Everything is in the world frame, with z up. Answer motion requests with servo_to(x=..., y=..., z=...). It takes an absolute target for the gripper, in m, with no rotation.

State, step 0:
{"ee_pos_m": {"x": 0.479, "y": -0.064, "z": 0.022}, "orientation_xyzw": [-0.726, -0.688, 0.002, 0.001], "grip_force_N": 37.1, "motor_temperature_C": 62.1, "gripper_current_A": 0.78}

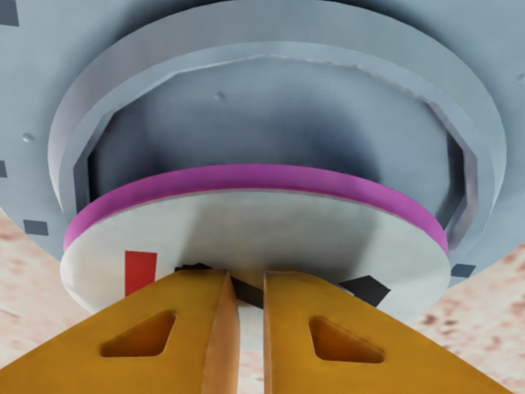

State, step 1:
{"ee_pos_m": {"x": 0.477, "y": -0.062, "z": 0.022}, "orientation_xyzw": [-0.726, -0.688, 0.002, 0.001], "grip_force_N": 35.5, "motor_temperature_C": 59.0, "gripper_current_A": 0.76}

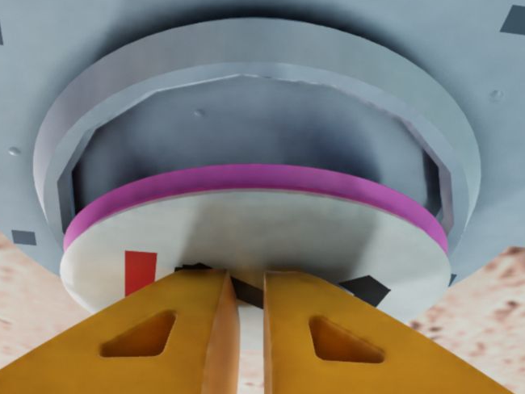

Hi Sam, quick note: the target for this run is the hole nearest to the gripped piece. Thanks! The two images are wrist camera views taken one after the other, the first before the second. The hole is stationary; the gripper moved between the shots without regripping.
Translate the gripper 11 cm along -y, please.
servo_to(x=0.477, y=-0.172, z=0.022)
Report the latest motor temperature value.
59.0 C
